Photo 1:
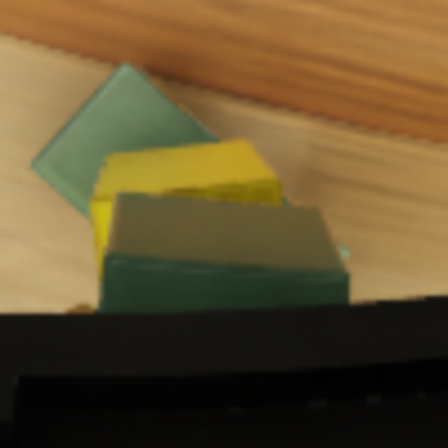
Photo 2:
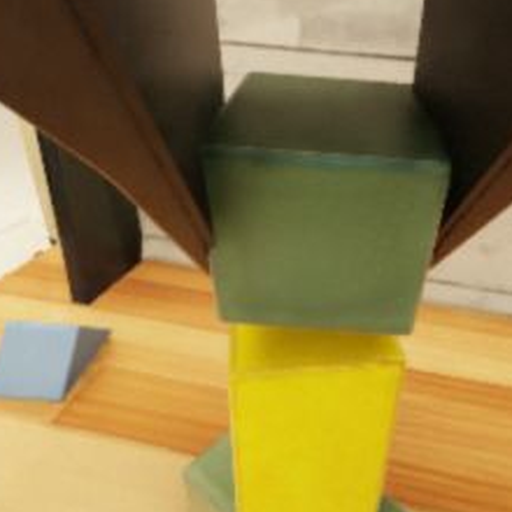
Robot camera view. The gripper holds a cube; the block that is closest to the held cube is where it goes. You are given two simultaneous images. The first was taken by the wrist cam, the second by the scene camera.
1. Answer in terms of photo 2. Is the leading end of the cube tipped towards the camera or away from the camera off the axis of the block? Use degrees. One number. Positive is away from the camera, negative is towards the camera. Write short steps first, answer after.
Leading end at (321, 268)
20 mm back along its center line: (327, 166)
If it were straight, that would be at (327, 159)
The difference has a component of 6.1 px towards the camera
At about 2.27 px/mm, that's 6.1 / 2.27 = 2.7 mm
Its tail end leans asin(2.7 / 20) = 8° that way, so its leading end points away from the camera
Final answer: 8
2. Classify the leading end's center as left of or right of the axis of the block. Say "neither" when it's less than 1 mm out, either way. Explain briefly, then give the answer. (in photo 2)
Leading end at (321, 268), block at (310, 308)
Gap along the axis ≈ 8.8 mm
Pushed straight on, it lands at (319, 308)
Its miss has a component of 9.2 px right
Scale that way ≈ 5.44 px/mm
Offset = 9.2 / 5.44 = 1.7 mm
Final answer: right
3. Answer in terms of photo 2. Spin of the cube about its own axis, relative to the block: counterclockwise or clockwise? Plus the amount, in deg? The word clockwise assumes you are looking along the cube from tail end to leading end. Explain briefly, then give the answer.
Across its leading end, its midline runs from (238, 262) to (405, 274)
Matched to the block, that would run from (235, 274) to (401, 263)
So it's rolled about 12° clockwise
Final answer: clockwise, 12°
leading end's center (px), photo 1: (209, 292)
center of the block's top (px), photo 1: (195, 280)
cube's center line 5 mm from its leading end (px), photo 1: (210, 305)
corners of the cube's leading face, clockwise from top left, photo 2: (254, 215), (398, 226), (413, 340), (215, 326)
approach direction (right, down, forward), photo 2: [-0.07, 0.88, 0.46]
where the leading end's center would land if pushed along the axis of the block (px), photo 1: (207, 279)
